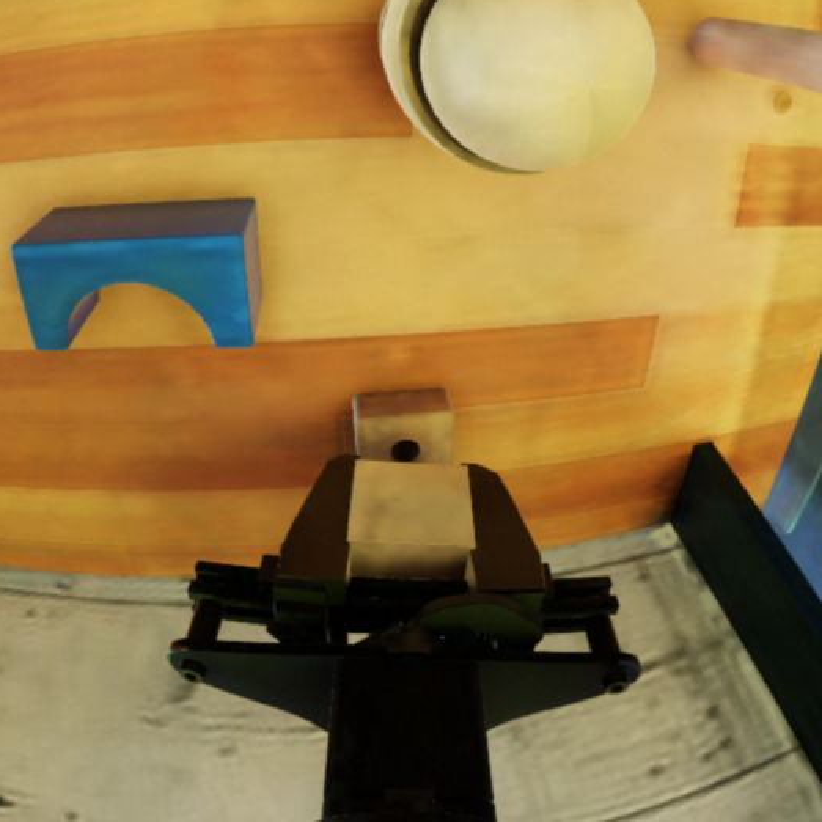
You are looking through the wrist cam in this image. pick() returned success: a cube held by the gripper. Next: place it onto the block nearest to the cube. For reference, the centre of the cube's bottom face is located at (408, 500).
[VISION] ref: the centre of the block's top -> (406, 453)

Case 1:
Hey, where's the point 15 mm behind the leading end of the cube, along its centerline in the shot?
(408, 540)

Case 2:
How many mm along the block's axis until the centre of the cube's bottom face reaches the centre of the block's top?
23 mm

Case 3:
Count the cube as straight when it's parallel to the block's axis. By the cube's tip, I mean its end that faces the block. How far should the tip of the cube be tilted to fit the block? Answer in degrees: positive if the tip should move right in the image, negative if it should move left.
-8°

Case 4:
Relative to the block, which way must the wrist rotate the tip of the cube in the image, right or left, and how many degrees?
Left, 8 degrees

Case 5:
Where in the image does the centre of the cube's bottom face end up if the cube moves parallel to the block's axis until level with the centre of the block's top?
(398, 447)

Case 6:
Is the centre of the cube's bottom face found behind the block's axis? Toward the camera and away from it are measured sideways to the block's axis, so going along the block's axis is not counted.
no

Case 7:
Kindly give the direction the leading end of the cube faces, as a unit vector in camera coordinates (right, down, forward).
[-0.04, -0.41, 0.91]

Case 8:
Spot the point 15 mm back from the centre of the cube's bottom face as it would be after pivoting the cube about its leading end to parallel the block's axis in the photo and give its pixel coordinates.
(416, 539)

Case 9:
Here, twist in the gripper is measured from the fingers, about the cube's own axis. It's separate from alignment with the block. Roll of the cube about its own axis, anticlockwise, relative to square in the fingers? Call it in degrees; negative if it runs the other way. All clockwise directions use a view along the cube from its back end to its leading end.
-1

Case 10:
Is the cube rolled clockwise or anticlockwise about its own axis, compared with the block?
clockwise

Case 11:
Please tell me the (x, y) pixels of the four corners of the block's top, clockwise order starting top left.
(354, 419), (455, 411), (453, 482), (360, 491)

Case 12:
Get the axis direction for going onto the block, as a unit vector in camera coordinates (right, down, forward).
[-0.18, -0.40, 0.90]

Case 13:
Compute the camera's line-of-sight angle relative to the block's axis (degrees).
41
